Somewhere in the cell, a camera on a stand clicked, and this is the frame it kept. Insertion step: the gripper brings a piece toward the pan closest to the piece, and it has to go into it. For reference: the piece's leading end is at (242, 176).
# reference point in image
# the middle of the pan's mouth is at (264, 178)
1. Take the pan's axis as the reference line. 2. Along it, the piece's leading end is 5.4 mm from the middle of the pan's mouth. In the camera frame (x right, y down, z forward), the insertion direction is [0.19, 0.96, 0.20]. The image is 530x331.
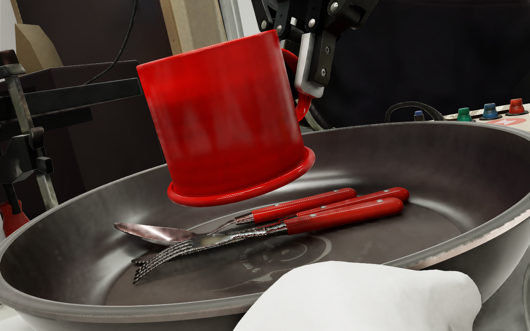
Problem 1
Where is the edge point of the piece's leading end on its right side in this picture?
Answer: (314, 157)

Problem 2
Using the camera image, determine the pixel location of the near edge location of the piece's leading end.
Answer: (246, 202)

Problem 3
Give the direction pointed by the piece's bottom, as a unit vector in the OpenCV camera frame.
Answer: [0.25, 0.93, 0.29]

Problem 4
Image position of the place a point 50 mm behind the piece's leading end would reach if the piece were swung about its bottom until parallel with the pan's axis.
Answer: (225, 95)

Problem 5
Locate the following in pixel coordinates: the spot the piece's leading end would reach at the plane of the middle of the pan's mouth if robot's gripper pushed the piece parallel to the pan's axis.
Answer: (244, 184)

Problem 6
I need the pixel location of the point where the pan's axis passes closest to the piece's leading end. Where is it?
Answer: (262, 170)

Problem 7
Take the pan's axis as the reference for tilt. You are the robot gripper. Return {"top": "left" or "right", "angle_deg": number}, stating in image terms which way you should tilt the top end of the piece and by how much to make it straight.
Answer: {"top": "right", "angle_deg": 4}

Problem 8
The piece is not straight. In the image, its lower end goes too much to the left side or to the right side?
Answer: right

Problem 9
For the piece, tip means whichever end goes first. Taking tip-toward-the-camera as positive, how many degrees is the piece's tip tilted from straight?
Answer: -5 degrees

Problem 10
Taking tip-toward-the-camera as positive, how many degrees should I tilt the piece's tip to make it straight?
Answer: 5 degrees

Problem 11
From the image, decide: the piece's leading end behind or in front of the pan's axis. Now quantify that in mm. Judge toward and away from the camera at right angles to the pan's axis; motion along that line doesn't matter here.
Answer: Can't tell exactly from this view: somewhere between 9.0 mm in front and 3.0 mm behind. I'd look again from closer, or from another side.

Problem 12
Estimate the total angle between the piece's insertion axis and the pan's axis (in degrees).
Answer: 6°
